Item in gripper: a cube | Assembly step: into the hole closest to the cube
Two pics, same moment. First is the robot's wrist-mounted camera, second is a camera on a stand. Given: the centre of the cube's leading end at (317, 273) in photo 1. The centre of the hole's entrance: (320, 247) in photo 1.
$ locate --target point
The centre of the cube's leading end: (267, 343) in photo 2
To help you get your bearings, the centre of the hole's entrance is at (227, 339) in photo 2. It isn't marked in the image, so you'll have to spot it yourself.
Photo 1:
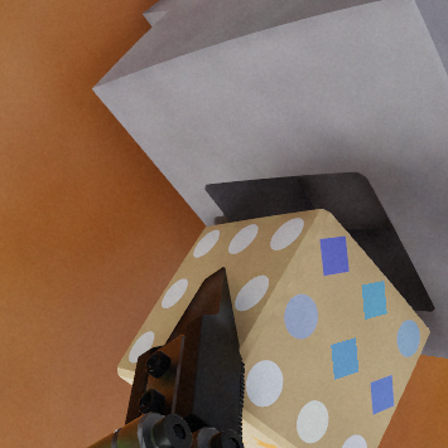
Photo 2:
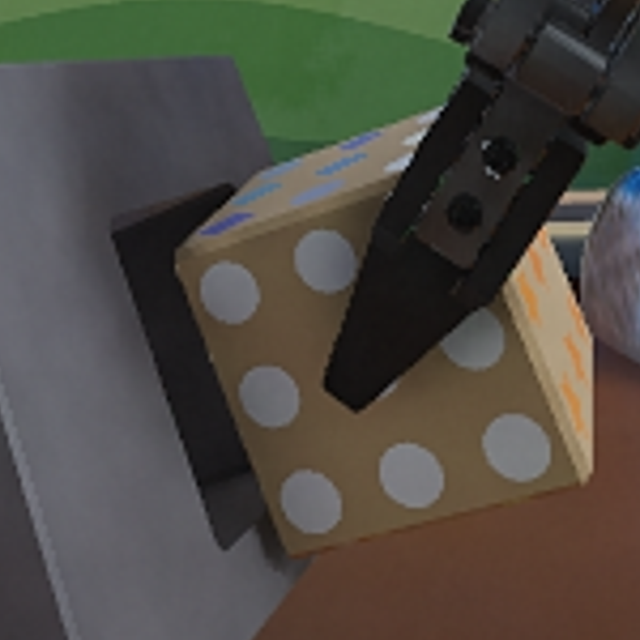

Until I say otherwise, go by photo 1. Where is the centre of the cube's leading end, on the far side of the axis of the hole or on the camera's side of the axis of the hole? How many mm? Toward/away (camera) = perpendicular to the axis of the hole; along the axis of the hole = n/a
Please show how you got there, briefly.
Photo 1: leading end at (317, 273), hole at (320, 247)
Photo 2: leading end at (267, 343), hole at (227, 339)
Let g be the gap along the axis, d the offset away from photo 1's camera, and s the offset to the right in photo 1
s ≈ 2.9 mm
In photo 1 it looks 7.2 mm out along the axis: 0.85 g + 0.53 d - 0.01 s = 7.2
In photo 2 it looks 3.2 mm across the axis (down is positive): 0.63 d - 0.77 s = 3.2
Solving: g = 3.1 mm, d = 8.6 mm
So: 8.6 mm to the far side
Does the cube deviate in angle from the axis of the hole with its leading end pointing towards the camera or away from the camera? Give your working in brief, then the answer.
If it were straight, the cube would be seen about 61° from end-on
It's seen about 64° from end-on
Its rear end leans 64 - 61 = 3° away from the camera, so its leading end points towards the camera
So: Towards
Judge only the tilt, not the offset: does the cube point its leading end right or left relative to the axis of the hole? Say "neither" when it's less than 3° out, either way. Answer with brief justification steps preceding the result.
Leading end at (317, 273)
30 mm back along its center line: (269, 361)
If it were straight, that would be at (272, 359)
The difference has a component of 1.9 px left
At about 3.69 px/mm, that's 1.9 / 3.69 = 0.5 mm
Its rear end leans asin(0.5 / 30) = 1° that way, so its leading end points right
So: neither
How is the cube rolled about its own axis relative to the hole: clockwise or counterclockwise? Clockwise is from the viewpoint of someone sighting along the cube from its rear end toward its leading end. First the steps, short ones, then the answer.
Across its leading end, its midline runs from (259, 214) to (366, 325)
Matched to the hole, that would run from (271, 213) to (355, 324)
So it's rolled about 10° counterclockwise
So: Counterclockwise
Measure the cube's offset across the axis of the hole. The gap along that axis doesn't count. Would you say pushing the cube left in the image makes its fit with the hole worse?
No
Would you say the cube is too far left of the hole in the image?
No
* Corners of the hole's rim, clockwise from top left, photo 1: (201, 184), (363, 171), (437, 312), (291, 299)
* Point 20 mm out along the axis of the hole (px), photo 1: (289, 303)
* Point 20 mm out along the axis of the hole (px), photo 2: (322, 302)
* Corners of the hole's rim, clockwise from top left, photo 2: (105, 218), (232, 180), (331, 442), (221, 557)
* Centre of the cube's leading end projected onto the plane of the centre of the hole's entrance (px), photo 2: (252, 349)
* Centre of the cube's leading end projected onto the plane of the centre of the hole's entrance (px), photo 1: (322, 265)
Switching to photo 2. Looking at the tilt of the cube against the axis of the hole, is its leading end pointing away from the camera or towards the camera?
Towards
